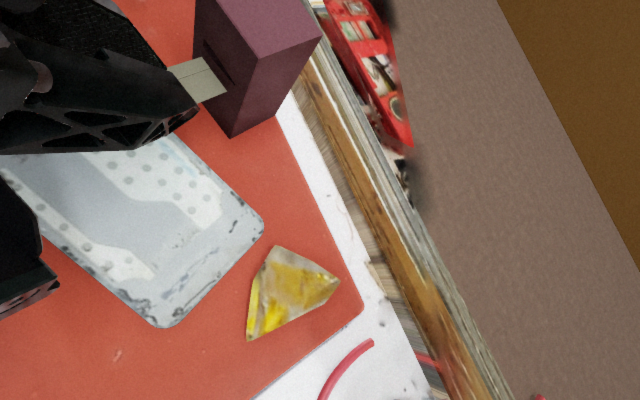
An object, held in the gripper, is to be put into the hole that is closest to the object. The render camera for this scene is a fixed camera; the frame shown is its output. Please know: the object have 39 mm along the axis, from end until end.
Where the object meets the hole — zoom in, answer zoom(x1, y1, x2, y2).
zoom(160, 0, 270, 110)
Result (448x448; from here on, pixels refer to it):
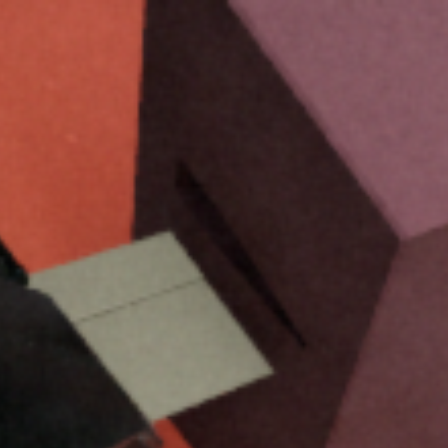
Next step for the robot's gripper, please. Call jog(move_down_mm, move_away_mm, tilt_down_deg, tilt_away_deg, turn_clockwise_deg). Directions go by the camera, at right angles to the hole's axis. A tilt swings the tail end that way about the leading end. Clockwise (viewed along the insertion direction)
jog(-3.3, -6.3, 1, 1, 0)
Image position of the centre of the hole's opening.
[241, 260]
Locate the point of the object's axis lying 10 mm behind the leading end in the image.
[146, 330]
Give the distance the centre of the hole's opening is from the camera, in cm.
14.6 cm
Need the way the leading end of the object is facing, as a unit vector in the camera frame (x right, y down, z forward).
[0.66, -0.55, 0.51]
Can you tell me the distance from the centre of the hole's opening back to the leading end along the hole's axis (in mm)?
2 mm
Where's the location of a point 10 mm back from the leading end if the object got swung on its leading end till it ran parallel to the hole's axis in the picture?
[146, 331]
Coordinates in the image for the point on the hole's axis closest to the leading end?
[230, 264]
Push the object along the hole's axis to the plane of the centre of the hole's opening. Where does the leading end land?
[232, 299]
